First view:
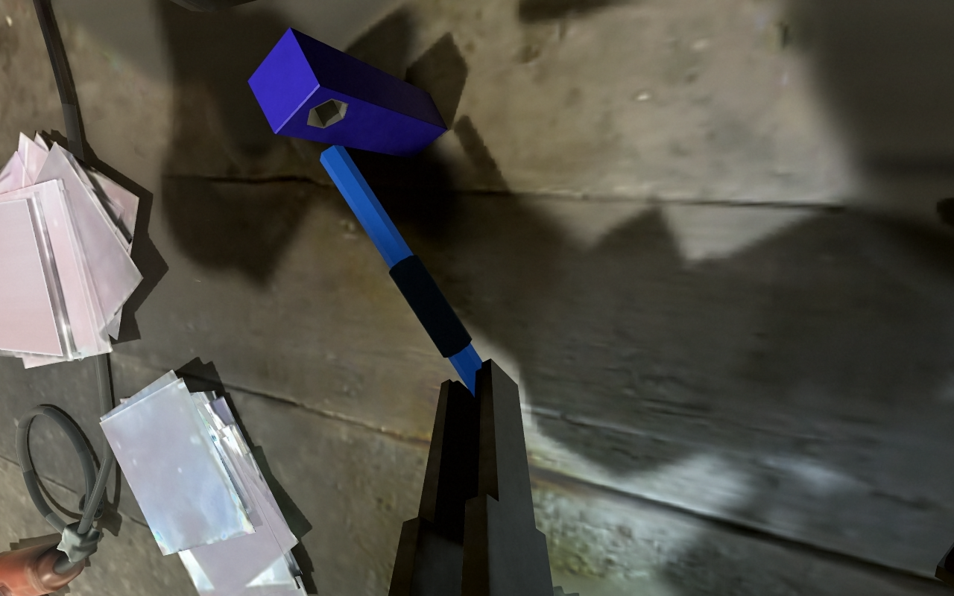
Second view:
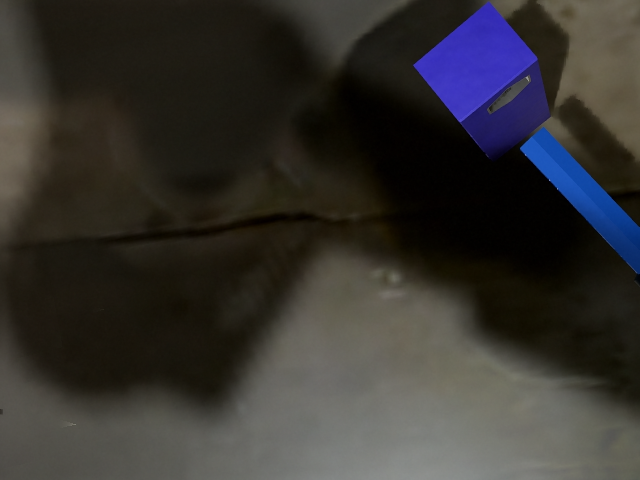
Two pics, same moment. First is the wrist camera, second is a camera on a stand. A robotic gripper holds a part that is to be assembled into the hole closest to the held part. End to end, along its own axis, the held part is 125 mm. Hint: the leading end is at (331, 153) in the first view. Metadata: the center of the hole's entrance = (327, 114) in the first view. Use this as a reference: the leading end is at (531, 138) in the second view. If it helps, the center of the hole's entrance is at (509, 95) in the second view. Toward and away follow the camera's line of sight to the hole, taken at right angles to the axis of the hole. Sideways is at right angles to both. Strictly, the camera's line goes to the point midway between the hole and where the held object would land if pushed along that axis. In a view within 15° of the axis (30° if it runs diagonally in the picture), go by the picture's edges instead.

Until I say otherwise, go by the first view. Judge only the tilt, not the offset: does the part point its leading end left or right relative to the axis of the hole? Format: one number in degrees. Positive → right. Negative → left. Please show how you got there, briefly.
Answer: Leading end at (331, 153)
50 mm back along its center line: (411, 276)
If it were straight, that would be at (398, 282)
The difference has a component of 14.6 px right
At about 2.93 px/mm, that's 14.6 / 2.93 = 5.0 mm
Its back end leans asin(5.0 / 50) = 6° that way, so its leading end points left
Final answer: -6
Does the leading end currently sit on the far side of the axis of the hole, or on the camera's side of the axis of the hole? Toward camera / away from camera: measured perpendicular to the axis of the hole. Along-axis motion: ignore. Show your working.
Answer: The first view: leading end at (331, 153), hole at (327, 114)
The second view: leading end at (531, 138), hole at (509, 95)
Let g be the gap along the axis, d the offset away from the first view's camera, and s the offset to the right in the first view
s ≈ -4.9 mm
In the first view it looks 11.1 mm out along the axis: 0.86 g + 0.51 d + 0.01 s = 11.1
In the second view it looks -2.7 mm across the axis (right is positive): -0.63 d + 0.77 s = -2.7
Solving: g = 14.0 mm, d = -1.7 mm
Final answer: Camera's side
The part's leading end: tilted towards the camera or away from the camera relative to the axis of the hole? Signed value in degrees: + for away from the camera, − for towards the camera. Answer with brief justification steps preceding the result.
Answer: If it were straight, the part would be seen about 64° from end-on
It's seen about 65° from end-on
Its back end leans 65 - 64 = 1° away from the camera, so its leading end points towards the camera
Final answer: -1
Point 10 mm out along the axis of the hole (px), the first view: (340, 139)
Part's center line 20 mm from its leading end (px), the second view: (584, 193)
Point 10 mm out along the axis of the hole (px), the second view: (532, 122)
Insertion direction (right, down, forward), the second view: [-0.58, -0.78, 0.22]
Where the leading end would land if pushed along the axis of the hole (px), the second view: (498, 99)
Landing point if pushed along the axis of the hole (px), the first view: (312, 117)
